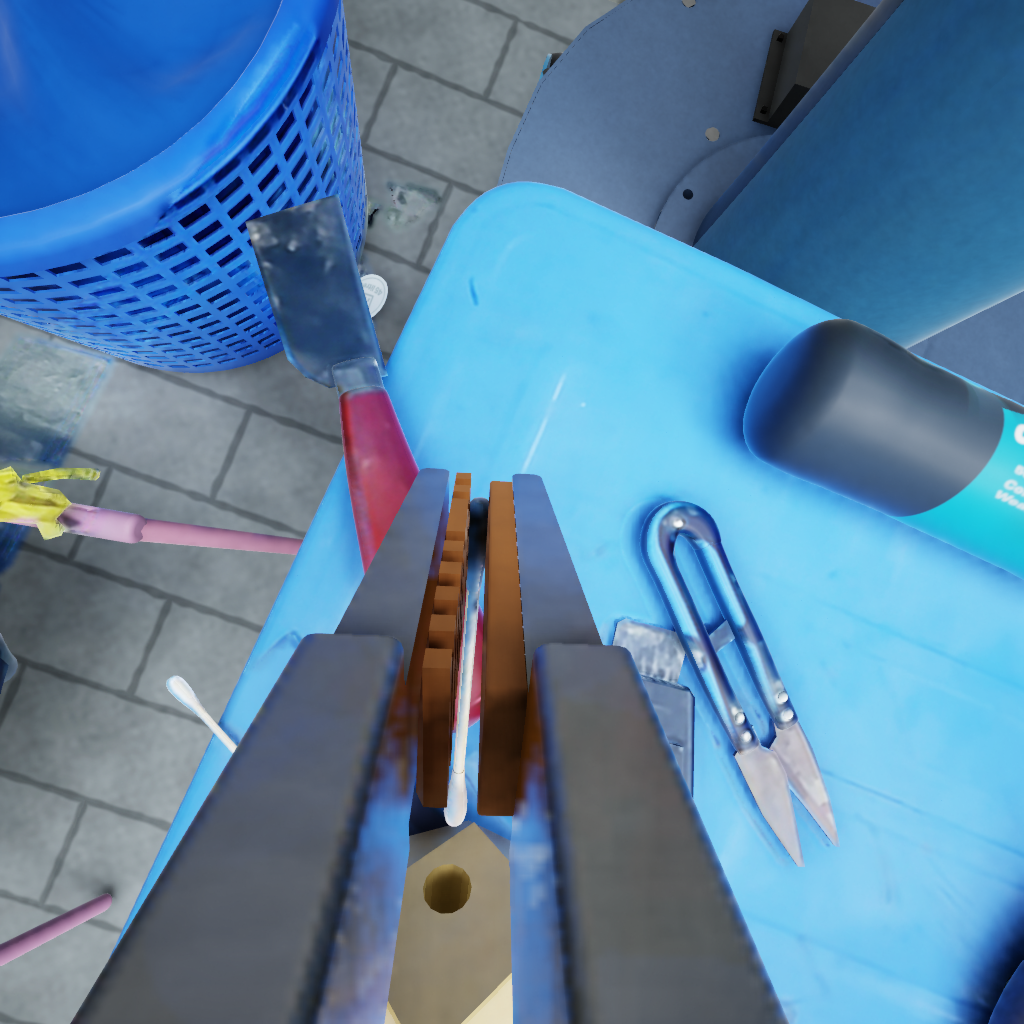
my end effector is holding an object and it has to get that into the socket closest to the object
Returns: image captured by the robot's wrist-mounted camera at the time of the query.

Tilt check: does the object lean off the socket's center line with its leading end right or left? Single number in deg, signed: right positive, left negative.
0

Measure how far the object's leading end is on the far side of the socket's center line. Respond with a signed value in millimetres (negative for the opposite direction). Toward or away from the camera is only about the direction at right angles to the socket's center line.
-2

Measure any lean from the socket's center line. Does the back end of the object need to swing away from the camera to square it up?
Yes

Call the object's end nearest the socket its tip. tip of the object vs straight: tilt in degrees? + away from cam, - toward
+7°
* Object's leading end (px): (454, 821)
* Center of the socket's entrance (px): (447, 887)
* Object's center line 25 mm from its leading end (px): (461, 729)
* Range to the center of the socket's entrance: 13.6 cm
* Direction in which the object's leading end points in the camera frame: [-0.10, 0.91, 0.41]
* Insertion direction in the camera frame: [-0.10, 0.95, 0.30]
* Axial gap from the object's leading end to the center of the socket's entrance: 21 mm
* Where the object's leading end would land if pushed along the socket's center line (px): (447, 895)
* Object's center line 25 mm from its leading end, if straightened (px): (463, 716)
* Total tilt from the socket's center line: 7°
